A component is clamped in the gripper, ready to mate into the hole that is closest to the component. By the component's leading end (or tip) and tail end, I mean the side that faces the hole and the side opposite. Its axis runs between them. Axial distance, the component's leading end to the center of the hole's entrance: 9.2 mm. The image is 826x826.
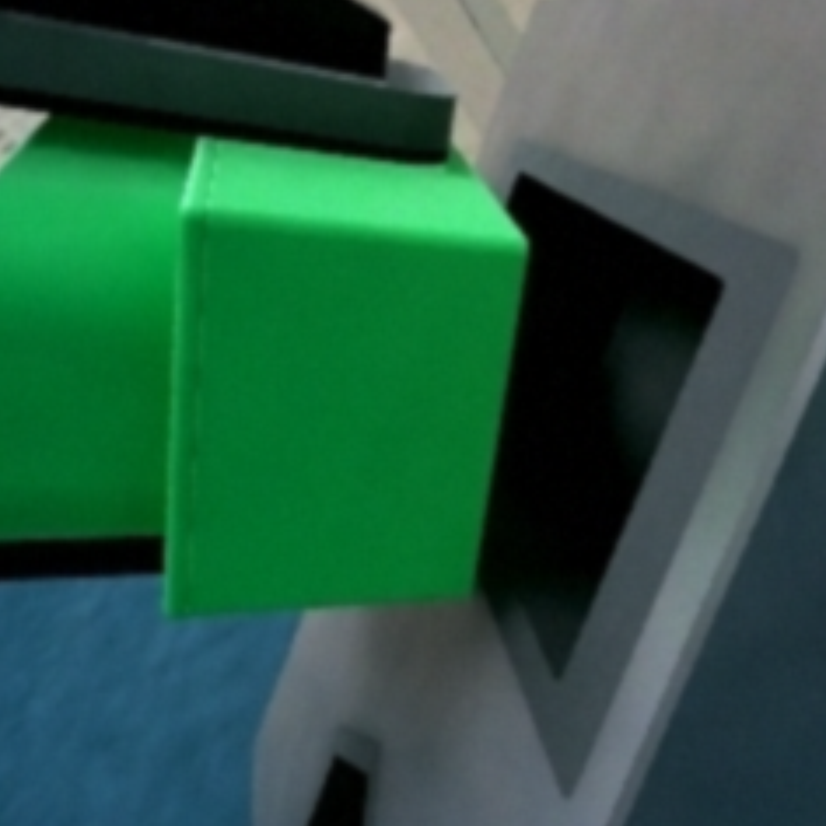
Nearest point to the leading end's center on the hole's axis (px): [447, 332]
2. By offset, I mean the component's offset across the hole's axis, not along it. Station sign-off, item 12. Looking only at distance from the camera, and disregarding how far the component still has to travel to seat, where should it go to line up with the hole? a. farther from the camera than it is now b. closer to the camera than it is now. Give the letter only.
b
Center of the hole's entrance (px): [533, 358]
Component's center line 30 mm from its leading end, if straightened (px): [122, 193]
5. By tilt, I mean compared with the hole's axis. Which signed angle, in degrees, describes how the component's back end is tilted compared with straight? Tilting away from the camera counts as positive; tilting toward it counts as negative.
+1.8°
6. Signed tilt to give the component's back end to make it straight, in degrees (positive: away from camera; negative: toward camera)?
-1.8°
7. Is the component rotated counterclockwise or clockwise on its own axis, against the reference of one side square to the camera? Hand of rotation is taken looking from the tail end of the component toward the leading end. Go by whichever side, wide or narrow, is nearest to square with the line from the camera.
Clockwise
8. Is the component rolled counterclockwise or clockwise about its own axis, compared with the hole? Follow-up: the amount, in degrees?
Clockwise, 6.7 degrees
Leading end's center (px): [436, 294]
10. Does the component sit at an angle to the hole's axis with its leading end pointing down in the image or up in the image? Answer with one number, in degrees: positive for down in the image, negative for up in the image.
-13.9
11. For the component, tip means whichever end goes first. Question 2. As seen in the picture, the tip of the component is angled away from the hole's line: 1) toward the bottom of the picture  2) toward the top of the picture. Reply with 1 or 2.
2
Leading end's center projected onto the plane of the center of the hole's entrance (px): [516, 319]
